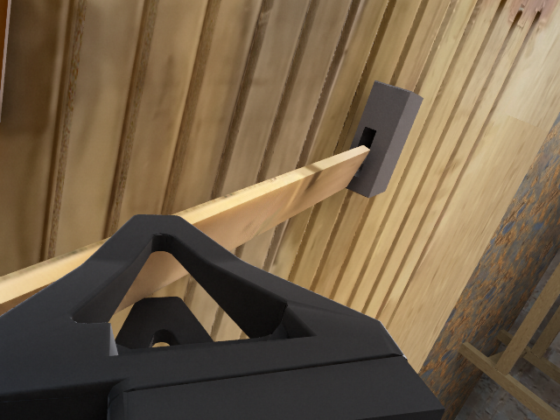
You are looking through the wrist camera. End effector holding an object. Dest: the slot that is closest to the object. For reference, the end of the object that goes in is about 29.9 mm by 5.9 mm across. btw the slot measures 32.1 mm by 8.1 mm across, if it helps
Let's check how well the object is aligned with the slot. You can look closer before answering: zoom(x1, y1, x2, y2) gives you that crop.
zoom(240, 80, 390, 230)
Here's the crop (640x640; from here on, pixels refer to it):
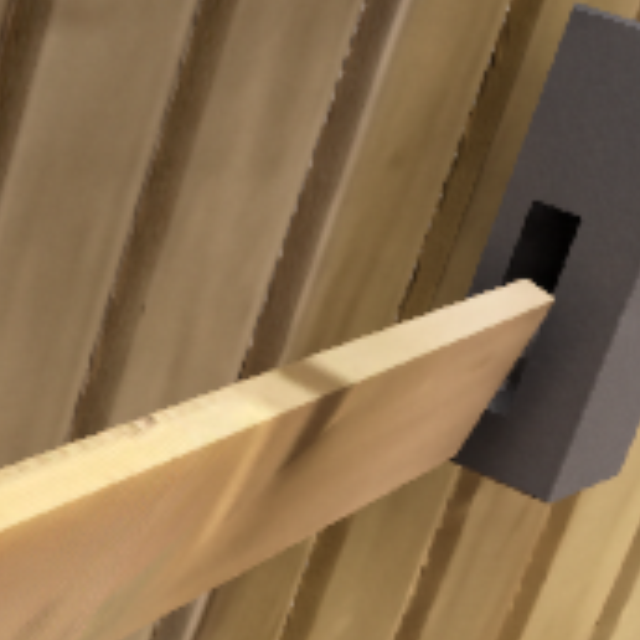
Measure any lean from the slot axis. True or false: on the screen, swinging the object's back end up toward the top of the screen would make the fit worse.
False
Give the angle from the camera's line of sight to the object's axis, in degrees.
25
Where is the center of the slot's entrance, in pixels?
(519, 309)
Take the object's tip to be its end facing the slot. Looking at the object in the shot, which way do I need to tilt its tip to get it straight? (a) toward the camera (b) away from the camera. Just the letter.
b
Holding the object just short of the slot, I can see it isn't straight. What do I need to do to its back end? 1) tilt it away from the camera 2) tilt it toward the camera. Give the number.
2
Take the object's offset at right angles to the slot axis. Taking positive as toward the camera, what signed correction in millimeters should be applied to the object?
+4.3 mm
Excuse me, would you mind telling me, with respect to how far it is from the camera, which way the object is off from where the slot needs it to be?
Too far from the camera
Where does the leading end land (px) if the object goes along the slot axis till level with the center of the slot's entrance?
(497, 368)
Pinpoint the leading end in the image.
(489, 369)
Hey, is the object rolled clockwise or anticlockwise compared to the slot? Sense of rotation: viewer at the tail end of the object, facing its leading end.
clockwise
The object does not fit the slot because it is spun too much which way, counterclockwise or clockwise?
clockwise
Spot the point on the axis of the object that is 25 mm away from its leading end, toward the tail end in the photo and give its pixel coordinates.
(418, 402)
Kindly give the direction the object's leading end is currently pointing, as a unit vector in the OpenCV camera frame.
[0.55, -0.27, 0.79]
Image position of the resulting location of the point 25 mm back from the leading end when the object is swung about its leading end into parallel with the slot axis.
(431, 378)
